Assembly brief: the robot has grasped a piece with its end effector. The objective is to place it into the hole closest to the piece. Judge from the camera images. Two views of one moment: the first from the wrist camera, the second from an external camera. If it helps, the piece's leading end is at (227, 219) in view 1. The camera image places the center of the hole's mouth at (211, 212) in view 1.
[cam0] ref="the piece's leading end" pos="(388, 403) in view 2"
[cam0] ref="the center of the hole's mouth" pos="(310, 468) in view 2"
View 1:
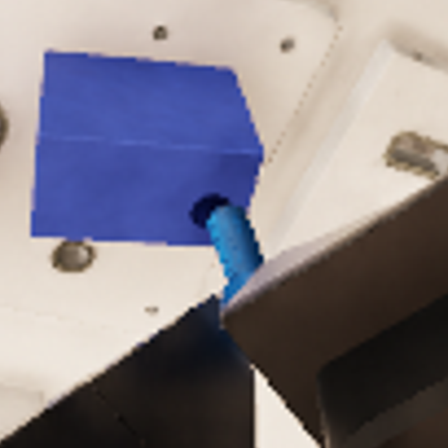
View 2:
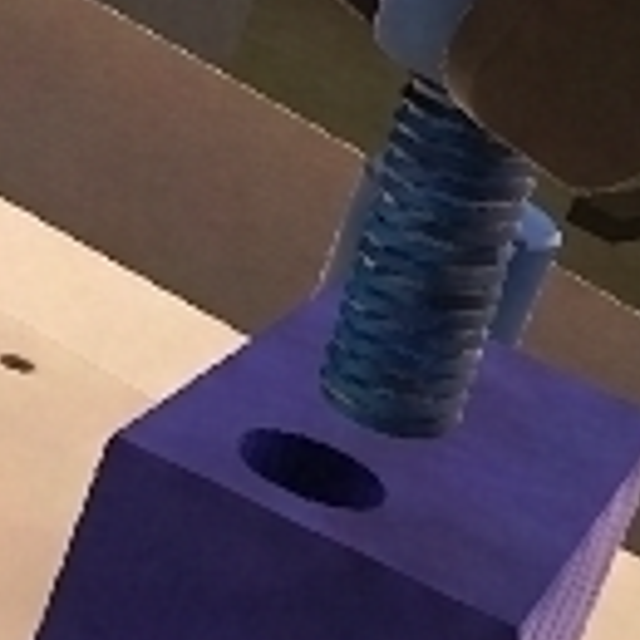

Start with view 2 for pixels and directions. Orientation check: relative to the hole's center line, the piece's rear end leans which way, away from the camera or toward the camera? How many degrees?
toward, 4 deg

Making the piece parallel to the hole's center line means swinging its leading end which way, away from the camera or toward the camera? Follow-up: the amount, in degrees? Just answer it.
toward, 4 deg
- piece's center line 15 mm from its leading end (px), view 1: (246, 273)
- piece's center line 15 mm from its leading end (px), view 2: (460, 154)
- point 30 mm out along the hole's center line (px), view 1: (236, 314)
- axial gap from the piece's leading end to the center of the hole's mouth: 6.1 mm
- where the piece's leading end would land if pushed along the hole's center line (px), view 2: (350, 500)

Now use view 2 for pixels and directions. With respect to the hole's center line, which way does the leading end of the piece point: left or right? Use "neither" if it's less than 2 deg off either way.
right

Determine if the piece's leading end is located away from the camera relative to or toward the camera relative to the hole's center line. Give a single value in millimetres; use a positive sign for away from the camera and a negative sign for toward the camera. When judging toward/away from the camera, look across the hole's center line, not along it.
-2.2

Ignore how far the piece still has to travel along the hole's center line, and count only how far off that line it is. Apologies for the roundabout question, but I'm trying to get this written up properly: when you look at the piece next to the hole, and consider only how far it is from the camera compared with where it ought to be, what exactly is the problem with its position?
It's too close to the camera
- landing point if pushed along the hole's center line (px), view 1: (222, 201)

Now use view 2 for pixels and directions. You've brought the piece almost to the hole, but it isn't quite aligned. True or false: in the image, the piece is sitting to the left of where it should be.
False

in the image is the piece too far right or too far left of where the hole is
too far right
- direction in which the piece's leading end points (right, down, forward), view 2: [-0.25, 0.92, 0.31]
